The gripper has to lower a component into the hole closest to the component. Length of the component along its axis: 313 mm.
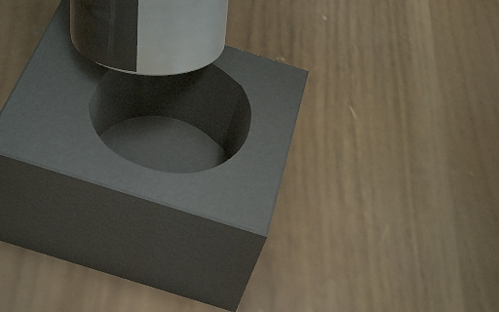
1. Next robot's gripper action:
Swing the component's upper end 7° right and 18° toward the camera, pivoting on its bottom. Shift the component 10.8 mm right and 18.7 mm toward the camera. Then push it straight in.
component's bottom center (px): (148, 41)
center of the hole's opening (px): (172, 109)
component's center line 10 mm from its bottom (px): (149, 11)
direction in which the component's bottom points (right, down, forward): [-0.09, 0.82, 0.56]
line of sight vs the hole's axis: 41°
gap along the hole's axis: 7.0 mm
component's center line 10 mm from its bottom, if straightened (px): (152, 17)
